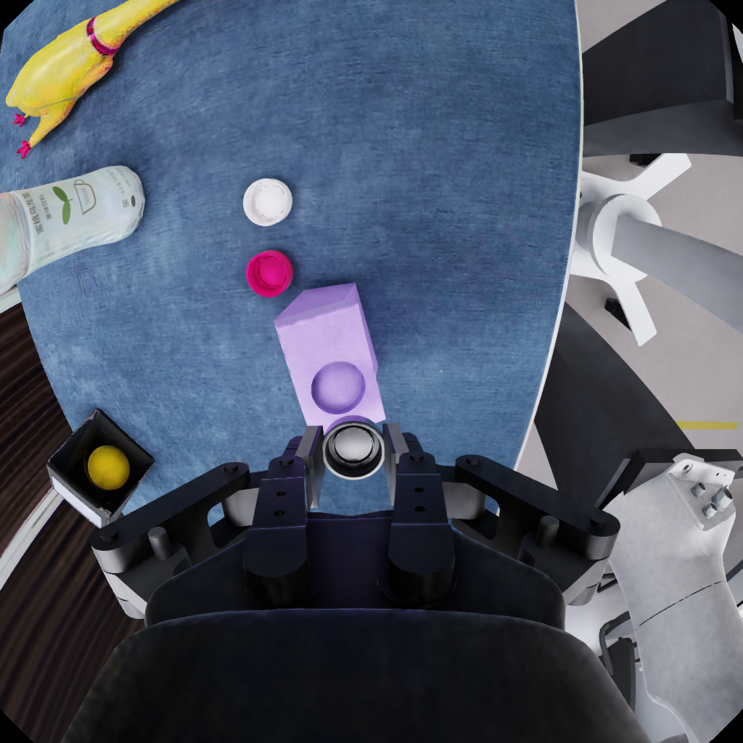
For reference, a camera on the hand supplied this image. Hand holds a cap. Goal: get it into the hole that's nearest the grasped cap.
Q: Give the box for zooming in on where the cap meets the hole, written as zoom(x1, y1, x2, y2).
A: zoom(280, 330, 450, 500)
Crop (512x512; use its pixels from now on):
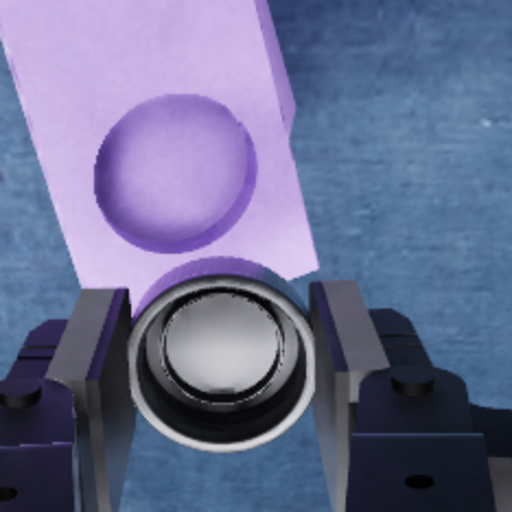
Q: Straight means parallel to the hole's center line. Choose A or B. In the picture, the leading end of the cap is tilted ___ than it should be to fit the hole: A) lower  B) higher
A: A
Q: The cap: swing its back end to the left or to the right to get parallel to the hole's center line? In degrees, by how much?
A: 15.6° right
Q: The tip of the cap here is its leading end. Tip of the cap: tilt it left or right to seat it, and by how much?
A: Left by 15.6°
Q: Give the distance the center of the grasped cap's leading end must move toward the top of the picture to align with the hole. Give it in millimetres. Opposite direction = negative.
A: 18
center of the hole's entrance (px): x=177, y=175
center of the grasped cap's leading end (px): x=221, y=341
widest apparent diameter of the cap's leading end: 185 px
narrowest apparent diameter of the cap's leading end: 169 px
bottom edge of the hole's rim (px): x=179, y=253
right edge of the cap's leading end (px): x=314, y=337
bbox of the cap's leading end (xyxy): [129, 253, 313, 422]
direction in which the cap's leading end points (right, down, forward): [-0.05, -0.18, 0.98]
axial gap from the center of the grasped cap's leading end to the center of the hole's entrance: 30 mm
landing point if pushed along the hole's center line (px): x=176, y=269
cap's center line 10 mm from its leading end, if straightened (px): x=240, y=370
